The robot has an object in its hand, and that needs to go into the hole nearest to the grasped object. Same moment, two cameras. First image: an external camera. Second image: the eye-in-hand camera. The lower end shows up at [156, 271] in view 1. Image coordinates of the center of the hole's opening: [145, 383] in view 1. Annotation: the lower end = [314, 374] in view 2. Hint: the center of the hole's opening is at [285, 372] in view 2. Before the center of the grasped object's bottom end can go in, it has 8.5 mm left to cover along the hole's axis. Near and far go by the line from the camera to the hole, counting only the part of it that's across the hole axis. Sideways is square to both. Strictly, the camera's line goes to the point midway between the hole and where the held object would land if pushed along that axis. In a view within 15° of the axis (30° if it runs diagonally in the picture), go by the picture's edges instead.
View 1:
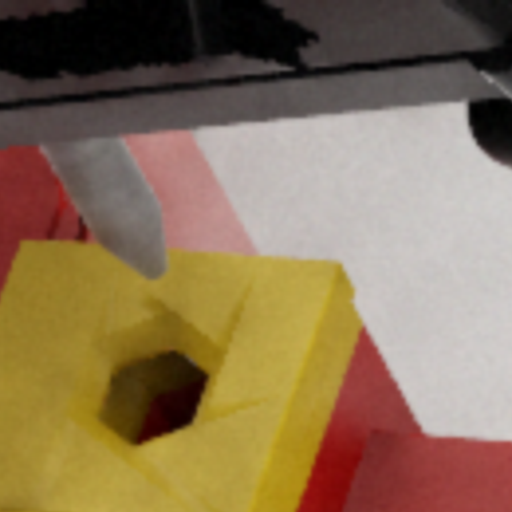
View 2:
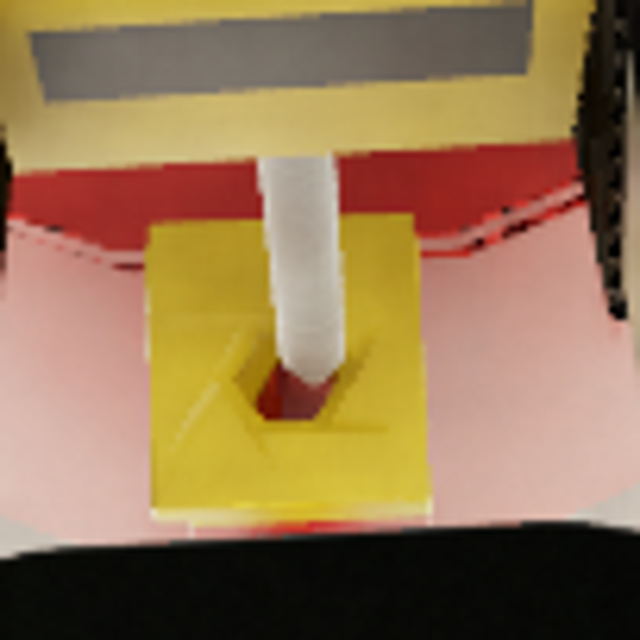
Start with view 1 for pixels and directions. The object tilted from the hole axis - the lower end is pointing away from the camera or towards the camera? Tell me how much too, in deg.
0°
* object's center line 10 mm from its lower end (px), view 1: [95, 166]
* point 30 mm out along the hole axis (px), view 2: [271, 201]
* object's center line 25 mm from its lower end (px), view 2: [302, 230]
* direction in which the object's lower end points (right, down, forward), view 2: [0.05, 0.37, 0.93]
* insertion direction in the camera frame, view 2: [0.05, 0.38, 0.92]
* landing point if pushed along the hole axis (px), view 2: [317, 417]
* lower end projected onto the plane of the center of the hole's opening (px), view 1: [207, 358]

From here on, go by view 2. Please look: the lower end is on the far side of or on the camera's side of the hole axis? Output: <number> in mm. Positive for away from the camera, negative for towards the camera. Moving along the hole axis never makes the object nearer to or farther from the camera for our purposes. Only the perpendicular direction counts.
-3.2

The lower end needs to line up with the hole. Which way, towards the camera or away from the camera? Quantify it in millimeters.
3.2 mm away
